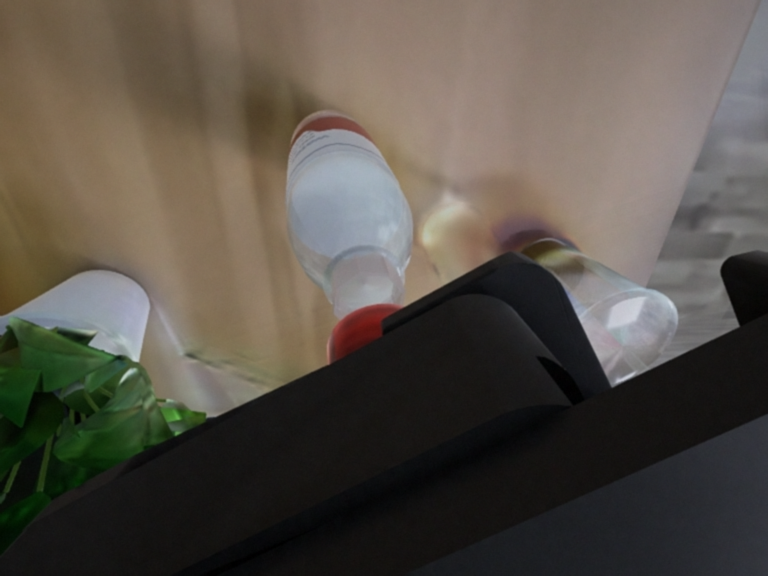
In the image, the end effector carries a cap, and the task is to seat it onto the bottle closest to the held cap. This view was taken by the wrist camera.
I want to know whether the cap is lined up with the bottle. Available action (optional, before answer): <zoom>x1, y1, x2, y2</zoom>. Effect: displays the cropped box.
<zoom>260, 200, 470, 410</zoom>
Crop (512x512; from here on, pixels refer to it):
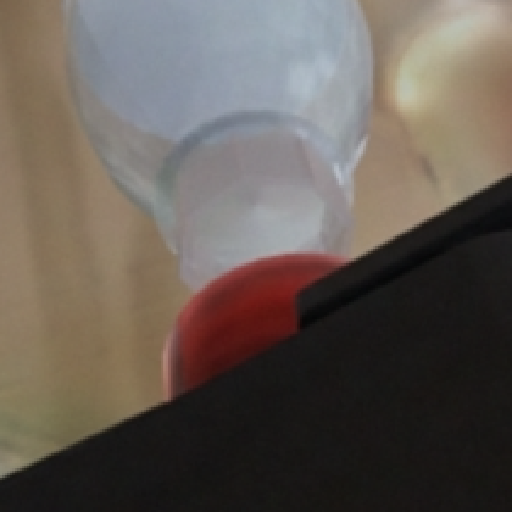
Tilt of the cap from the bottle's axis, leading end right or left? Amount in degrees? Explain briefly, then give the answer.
Leading end at (294, 358)
10 mm back along its center line: (307, 412)
If it were straight, that would be at (308, 412)
The difference has a component of 0.8 px left
At about 8.51 px/mm, that's 0.8 / 8.51 = 0.1 mm
Its tail end leans asin(0.1 / 10) = 1° that way, so its leading end points right
Answer: 1 degree right
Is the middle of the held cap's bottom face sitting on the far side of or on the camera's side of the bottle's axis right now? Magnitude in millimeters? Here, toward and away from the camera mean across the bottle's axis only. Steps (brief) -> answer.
Leading end at (294, 358), bottle at (267, 251)
Gap along the axis ≈ 27.3 mm
Pushed straight on, it lands at (263, 240)
Its miss has a component of 11.7 px towards the camera
Scale that way ≈ 5.57 px/mm
Offset = 11.7 / 5.57 = 2.1 mm
Answer: 2.1 mm to the camera's side
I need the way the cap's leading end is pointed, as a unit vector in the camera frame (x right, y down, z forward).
[-0.16, -0.53, 0.84]
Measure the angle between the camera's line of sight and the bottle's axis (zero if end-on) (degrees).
35
